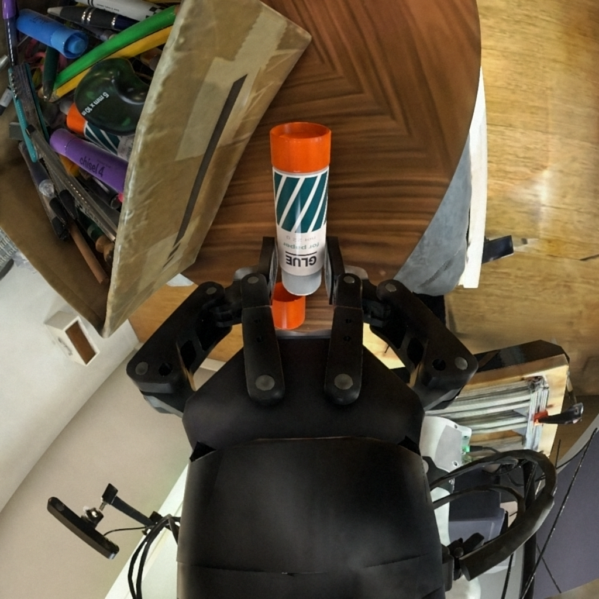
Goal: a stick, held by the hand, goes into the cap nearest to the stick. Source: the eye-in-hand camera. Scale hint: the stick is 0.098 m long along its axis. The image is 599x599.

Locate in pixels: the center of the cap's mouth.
x=286, y=291
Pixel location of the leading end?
x=301, y=283
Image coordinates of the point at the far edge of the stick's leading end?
x=301, y=271
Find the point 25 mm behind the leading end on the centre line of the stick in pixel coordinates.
x=301, y=253
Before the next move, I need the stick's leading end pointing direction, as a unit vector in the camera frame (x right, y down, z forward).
[0.01, 0.67, 0.75]
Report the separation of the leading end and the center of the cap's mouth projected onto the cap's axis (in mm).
17.2
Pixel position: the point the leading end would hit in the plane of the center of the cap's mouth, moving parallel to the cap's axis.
x=301, y=305
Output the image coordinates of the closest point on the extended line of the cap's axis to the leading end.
x=285, y=270
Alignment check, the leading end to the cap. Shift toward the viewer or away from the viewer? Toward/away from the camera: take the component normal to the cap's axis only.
away
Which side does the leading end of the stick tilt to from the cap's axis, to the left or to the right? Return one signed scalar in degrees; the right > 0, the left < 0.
1
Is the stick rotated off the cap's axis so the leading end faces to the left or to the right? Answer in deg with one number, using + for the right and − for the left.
1
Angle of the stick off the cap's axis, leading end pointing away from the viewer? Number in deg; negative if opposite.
13
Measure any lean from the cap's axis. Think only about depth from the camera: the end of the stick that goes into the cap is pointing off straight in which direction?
Away from the camera
